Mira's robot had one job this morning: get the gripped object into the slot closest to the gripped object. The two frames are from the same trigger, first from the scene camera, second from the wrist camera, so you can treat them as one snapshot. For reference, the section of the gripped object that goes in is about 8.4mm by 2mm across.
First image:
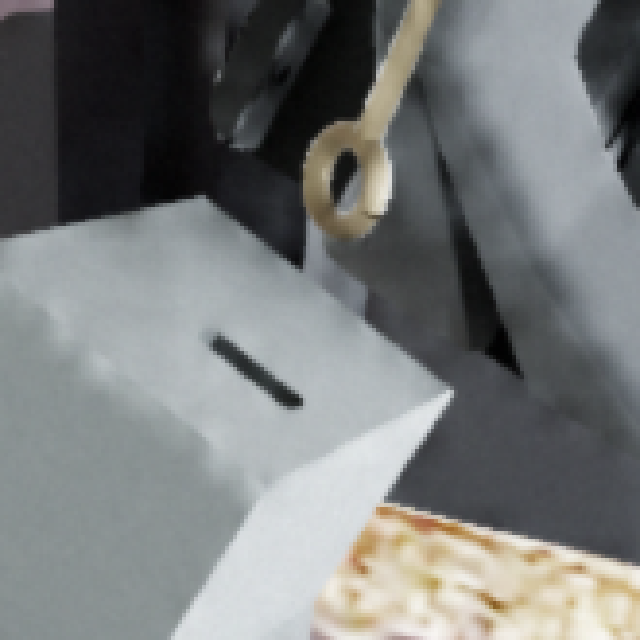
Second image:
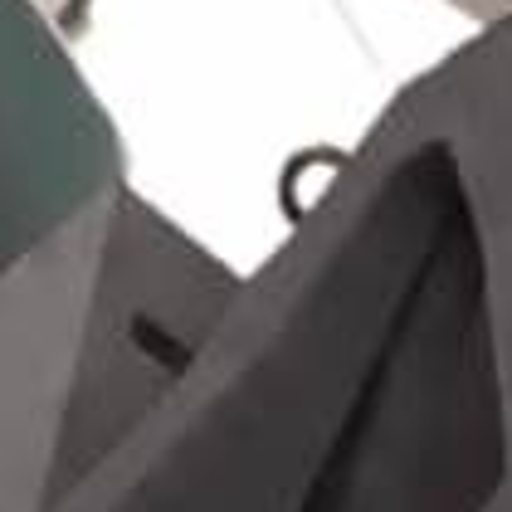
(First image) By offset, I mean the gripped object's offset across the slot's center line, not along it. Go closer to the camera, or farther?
Farther.
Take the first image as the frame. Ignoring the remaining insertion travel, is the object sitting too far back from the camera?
No.
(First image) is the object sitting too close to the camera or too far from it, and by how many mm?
too close to the camera, 4 mm
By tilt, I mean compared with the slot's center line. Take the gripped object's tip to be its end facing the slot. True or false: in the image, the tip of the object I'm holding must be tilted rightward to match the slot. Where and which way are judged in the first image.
False
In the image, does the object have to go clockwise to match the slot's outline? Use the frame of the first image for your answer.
No.
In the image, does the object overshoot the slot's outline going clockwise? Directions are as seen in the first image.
Yes.
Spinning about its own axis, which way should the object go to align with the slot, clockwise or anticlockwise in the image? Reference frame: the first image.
It should go anticlockwise.
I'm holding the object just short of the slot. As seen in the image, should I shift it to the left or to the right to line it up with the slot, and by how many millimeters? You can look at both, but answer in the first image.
To the right, 1 mm
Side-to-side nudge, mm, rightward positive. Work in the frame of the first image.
1 mm
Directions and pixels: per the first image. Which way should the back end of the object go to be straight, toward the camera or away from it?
Away from the camera, by 5°.
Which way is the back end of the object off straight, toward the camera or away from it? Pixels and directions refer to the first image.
Toward the camera, by 5°.
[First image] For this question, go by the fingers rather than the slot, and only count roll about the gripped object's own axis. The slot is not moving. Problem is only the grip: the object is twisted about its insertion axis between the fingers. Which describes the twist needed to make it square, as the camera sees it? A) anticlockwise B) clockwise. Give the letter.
A
